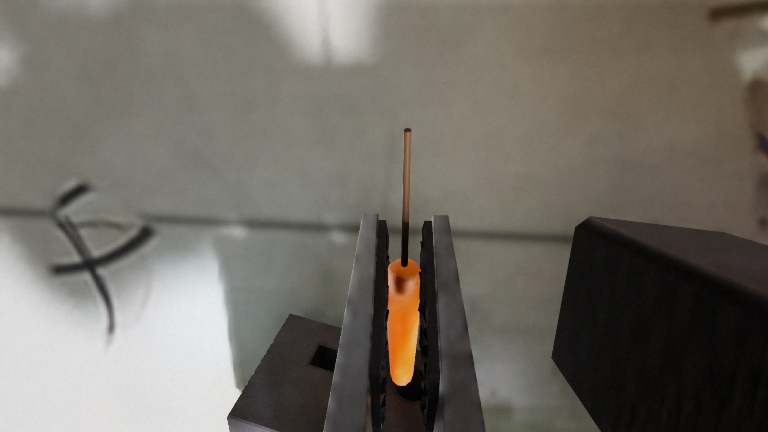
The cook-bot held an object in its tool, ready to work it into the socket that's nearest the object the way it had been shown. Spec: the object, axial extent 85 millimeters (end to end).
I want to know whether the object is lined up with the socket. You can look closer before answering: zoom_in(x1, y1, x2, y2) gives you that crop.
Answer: zoom_in(320, 292, 460, 432)
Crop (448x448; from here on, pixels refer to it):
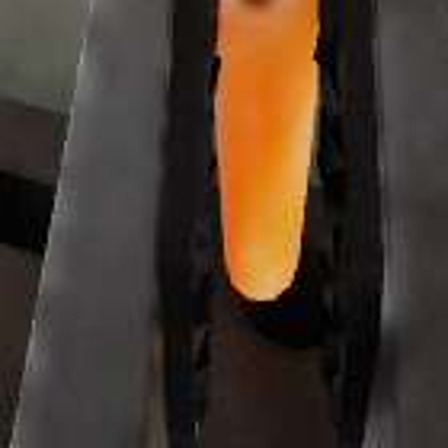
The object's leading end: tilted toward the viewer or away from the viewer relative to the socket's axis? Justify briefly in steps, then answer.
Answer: If it were straight, the object would be seen about 36° from end-on
It's seen about 38° from end-on
Its rear end leans 38 - 36 = 2° away from the viewer, so its leading end points toward the viewer
Answer: Toward
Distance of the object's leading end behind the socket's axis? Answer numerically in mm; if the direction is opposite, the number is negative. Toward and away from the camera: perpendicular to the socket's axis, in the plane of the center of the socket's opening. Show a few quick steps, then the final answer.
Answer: Leading end at (260, 279), socket at (299, 295)
Gap along the axis ≈ 2.5 mm
Pushed straight in, it lands at (258, 295)
Its miss has a component of 7.1 px toward the viewer
Scale that way ≈ 8.63 px/mm
Offset = 7.1 / 8.63 = 0.8 mm
Answer: -0.8
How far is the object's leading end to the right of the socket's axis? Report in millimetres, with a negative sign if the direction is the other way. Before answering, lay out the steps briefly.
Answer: Leading end at (260, 279), socket at (299, 295)
Gap along the axis ≈ 2.5 mm
Pushed straight in, it lands at (258, 295)
Its miss has a component of 39.9 px to the left
Scale that way ≈ 10.22 px/mm
Offset = 39.9 / 10.22 = 3.9 mm
Answer: -3.9
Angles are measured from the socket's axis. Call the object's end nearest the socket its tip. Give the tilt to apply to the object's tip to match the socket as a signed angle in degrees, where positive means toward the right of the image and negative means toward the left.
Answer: -4°
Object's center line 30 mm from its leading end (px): (266, 57)
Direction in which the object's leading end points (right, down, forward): [0.00, 0.82, 0.57]
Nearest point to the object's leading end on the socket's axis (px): (301, 279)
